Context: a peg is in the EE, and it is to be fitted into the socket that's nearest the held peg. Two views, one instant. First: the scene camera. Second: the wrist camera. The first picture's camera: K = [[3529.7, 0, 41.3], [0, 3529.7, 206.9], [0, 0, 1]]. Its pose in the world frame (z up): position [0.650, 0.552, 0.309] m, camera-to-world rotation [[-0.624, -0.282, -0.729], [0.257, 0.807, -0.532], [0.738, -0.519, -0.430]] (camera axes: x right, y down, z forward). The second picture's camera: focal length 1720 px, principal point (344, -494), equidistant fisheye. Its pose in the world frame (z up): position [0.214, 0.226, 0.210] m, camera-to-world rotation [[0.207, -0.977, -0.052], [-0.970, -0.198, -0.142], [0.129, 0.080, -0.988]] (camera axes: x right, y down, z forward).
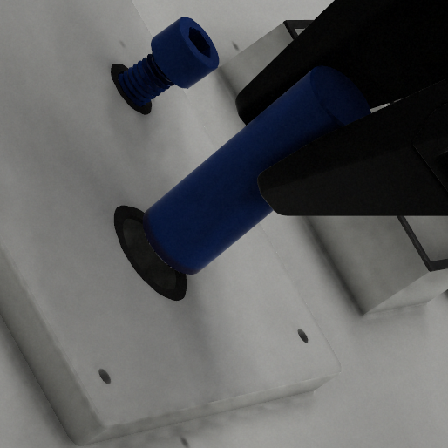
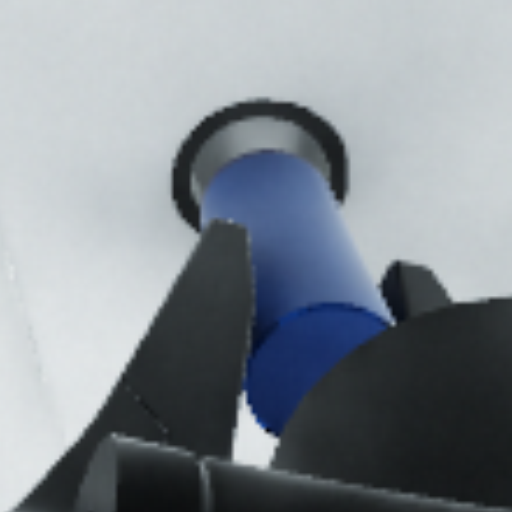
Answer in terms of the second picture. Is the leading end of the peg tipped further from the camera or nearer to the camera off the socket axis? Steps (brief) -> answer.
Leading end at (266, 209)
30 mm back along its center line: (300, 301)
If it were straight, that would be at (291, 337)
The difference has a component of 32.8 px nearer to the camera
At about 7.79 px/mm, that's 32.8 / 7.79 = 4.2 mm
Its rear end leans asin(4.2 / 30) = 8° that way, so its leading end points further from the camera
Final answer: Further
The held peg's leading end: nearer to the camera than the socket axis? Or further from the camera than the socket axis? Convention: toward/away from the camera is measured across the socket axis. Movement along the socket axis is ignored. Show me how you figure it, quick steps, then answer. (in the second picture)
The second picture: leading end at (266, 209), socket at (260, 179)
The first picture: leading end at (171, 242), socket at (151, 252)
Let g be the gap along the axis, d the offset away from the second picture's camera, and s the offset to the right in the second picture
s ≈ 0.0 mm
In the second picture it looks 3.9 mm out along the axis: 0.46 g + 0.89 d = 3.9
In the first picture it looks 4.5 mm out along the axis: 0.91 g + 0.4 d + 0.1 s = 4.5
Solving: g = 3.9 mm, d = 2.4 mm
Final answer: Further
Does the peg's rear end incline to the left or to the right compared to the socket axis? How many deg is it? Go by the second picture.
3 degrees right
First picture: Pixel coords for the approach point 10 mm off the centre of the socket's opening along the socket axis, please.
(189, 226)
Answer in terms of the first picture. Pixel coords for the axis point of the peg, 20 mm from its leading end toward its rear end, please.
(238, 185)
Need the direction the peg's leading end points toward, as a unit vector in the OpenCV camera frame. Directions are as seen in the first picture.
[-0.63, 0.56, 0.53]
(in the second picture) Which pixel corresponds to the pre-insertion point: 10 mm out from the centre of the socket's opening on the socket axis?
(267, 216)
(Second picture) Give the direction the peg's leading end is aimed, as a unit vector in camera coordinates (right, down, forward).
[-0.16, 0.07, 0.98]
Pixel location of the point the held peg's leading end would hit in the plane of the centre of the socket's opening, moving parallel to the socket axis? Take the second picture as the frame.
(263, 195)
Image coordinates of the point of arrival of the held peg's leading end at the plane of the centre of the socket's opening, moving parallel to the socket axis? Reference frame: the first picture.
(156, 252)
